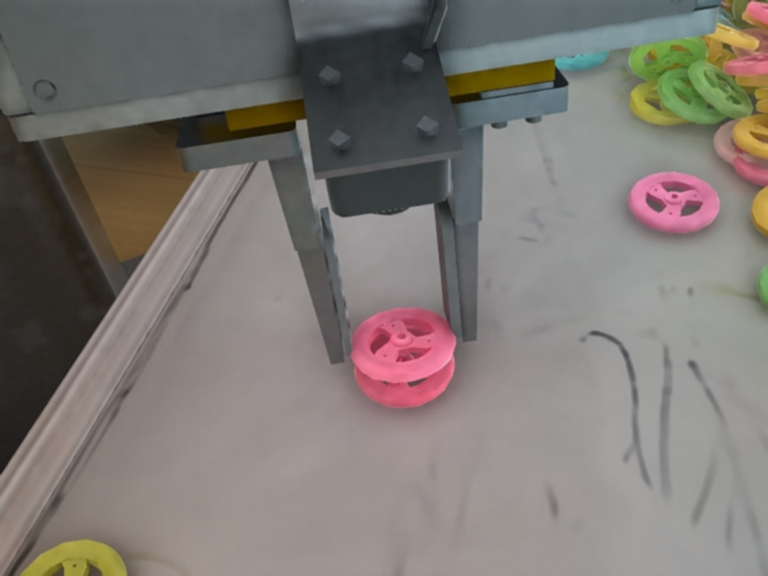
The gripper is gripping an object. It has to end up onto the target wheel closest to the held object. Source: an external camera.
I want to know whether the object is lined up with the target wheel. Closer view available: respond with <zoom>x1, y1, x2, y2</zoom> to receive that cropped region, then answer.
<zoom>290, 270, 510, 490</zoom>
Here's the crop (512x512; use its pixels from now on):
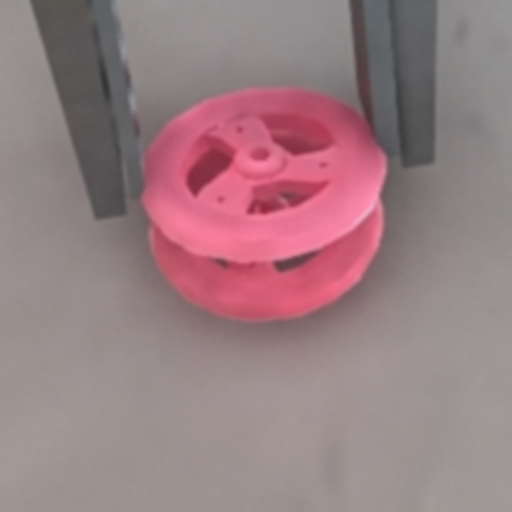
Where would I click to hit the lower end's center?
[264, 186]
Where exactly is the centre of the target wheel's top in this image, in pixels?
[263, 210]
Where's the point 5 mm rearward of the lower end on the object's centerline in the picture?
[259, 155]
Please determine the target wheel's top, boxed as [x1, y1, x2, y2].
[151, 125, 378, 300]
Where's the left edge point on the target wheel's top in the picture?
[150, 226]
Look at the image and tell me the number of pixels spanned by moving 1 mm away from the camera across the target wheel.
5.9
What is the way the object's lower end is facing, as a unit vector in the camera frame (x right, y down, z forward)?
[0.12, 0.81, 0.58]
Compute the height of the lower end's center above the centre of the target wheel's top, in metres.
0.011 m
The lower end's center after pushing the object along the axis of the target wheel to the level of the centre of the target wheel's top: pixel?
[271, 240]
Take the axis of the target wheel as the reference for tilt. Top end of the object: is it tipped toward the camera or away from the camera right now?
away
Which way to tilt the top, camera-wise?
Toward the camera.
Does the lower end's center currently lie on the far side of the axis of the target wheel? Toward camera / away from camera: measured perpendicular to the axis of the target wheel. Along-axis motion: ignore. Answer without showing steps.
No
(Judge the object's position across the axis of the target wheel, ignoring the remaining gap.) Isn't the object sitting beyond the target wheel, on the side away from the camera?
No
